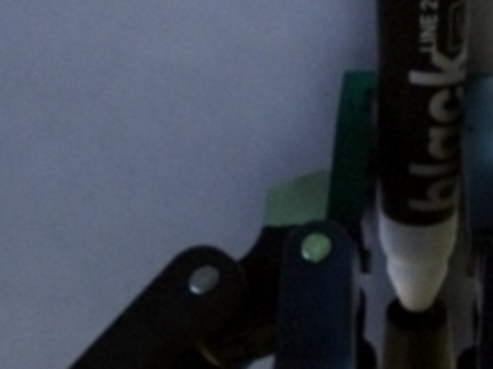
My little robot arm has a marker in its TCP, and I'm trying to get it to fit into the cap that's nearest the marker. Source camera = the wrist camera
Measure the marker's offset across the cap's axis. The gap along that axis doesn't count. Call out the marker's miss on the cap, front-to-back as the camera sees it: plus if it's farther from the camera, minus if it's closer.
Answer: +1.6 mm
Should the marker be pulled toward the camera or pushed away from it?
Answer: pulled
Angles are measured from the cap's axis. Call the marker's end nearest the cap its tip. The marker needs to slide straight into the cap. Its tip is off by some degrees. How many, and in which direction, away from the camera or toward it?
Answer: 4 degrees, away from the camera.
